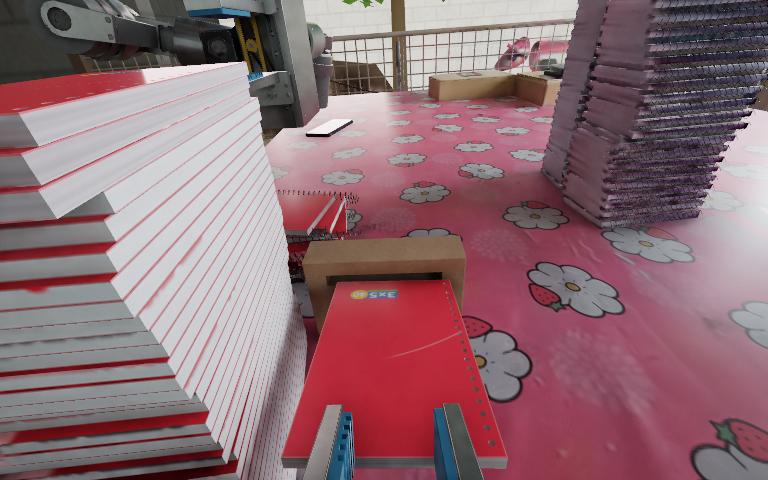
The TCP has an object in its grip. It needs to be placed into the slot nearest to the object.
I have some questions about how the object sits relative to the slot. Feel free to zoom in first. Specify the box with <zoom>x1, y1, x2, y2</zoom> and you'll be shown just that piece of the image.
<zoom>200, 150, 530, 480</zoom>
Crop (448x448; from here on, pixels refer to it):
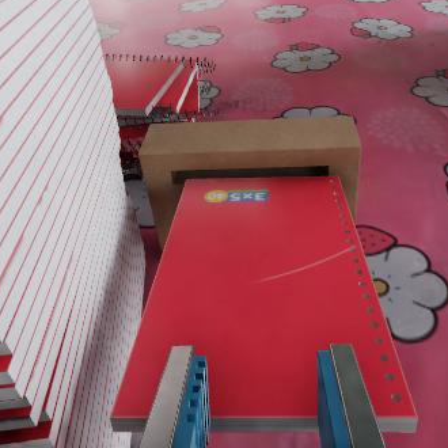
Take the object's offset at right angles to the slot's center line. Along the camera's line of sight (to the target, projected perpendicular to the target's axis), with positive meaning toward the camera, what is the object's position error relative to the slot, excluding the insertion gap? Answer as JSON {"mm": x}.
{"mm": -1.9}
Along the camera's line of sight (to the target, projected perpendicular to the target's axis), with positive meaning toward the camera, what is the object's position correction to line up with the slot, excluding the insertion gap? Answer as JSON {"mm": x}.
{"mm": 1.9}
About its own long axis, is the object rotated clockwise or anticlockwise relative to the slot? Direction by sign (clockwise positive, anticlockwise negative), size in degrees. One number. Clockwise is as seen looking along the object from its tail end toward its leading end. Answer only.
+1
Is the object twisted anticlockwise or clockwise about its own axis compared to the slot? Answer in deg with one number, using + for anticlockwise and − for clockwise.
-1
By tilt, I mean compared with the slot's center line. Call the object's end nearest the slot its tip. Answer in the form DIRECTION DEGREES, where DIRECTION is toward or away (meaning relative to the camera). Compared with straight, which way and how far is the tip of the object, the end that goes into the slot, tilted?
away 10
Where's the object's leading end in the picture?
(262, 182)
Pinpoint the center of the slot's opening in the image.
(249, 175)
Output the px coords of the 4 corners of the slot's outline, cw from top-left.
(170, 170), (329, 165), (328, 179), (173, 184)
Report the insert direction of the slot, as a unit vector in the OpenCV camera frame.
[0.03, -0.53, 0.85]
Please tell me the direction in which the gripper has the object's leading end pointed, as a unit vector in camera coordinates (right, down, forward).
[0.03, -0.37, 0.93]
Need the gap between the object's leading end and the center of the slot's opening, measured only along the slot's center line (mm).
3.2 mm
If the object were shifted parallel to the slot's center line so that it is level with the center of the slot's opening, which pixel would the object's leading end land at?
(262, 178)
